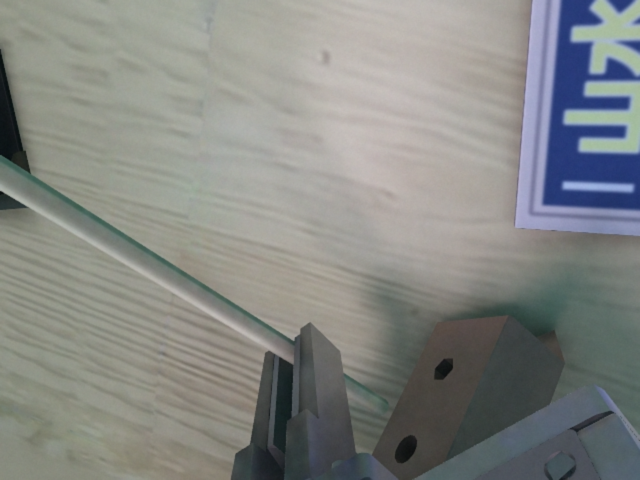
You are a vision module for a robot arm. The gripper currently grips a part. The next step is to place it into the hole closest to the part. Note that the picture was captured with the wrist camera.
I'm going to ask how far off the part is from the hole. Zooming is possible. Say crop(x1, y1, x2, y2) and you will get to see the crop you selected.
crop(310, 320, 470, 480)
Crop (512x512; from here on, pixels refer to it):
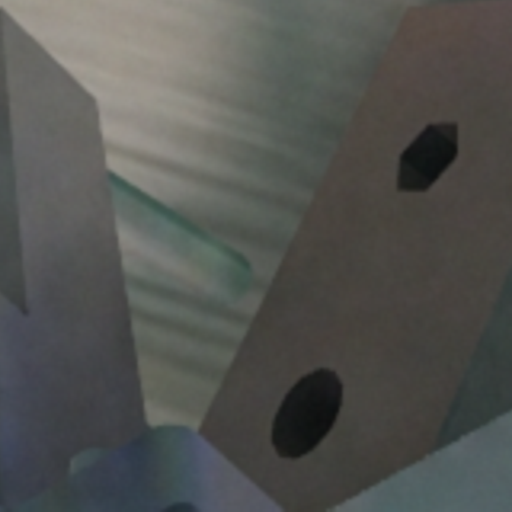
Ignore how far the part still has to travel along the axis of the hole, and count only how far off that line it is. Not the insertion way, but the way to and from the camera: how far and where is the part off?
8.6 mm too far from the camera
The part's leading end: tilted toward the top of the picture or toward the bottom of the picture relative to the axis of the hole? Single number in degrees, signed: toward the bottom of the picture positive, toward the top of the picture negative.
-3.8
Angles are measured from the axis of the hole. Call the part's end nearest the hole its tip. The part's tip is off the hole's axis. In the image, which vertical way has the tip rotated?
Up
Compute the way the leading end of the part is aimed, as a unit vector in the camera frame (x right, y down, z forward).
[0.60, 0.50, 0.62]
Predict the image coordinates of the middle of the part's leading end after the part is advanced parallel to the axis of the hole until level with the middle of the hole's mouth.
(306, 337)
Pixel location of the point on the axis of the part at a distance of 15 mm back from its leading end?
(159, 236)
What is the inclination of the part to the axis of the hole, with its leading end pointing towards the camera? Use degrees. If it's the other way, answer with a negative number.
-23.0
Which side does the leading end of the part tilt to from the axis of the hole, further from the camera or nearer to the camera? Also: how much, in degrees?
further, 23.0°
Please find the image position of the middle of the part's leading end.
(231, 280)
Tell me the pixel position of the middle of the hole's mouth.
(306, 413)
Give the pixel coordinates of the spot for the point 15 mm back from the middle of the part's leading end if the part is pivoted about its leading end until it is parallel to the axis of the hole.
(137, 209)
